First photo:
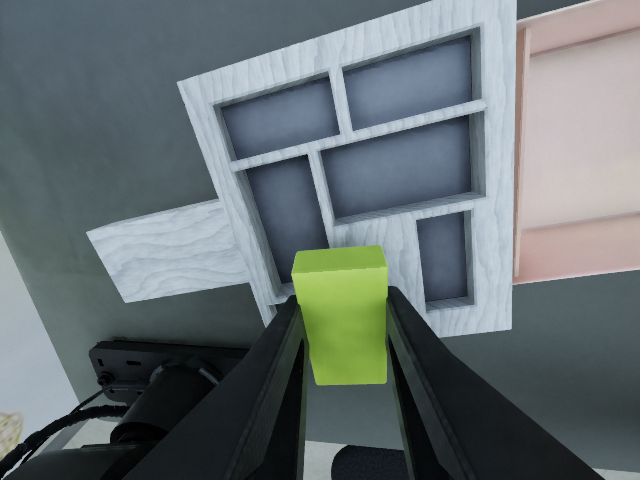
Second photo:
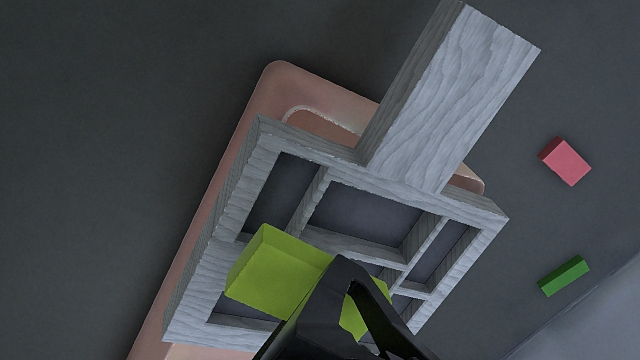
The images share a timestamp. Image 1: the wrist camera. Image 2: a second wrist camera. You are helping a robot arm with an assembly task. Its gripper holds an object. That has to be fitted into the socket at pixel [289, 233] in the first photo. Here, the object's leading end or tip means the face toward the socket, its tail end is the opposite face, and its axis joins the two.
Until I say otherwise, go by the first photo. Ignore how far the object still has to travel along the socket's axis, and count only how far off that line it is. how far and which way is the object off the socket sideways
29.3 mm right

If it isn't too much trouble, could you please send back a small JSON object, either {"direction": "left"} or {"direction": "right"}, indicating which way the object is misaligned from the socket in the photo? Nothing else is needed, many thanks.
{"direction": "right"}

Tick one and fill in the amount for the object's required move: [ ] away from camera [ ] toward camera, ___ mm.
Toward camera, 17.9 mm

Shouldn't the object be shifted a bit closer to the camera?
Yes

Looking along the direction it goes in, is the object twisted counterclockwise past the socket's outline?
No.

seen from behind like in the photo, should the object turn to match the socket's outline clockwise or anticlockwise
anticlockwise

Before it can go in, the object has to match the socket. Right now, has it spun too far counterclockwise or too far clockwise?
clockwise

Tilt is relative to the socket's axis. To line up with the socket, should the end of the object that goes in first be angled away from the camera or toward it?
away

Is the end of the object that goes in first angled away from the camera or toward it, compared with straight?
toward

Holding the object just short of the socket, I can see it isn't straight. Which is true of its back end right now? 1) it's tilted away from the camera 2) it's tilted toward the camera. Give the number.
1

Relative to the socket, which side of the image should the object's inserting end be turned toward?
Right

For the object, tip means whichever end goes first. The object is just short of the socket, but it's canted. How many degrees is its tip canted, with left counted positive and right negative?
+5°

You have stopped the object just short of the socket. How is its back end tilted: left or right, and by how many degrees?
Right, 5°
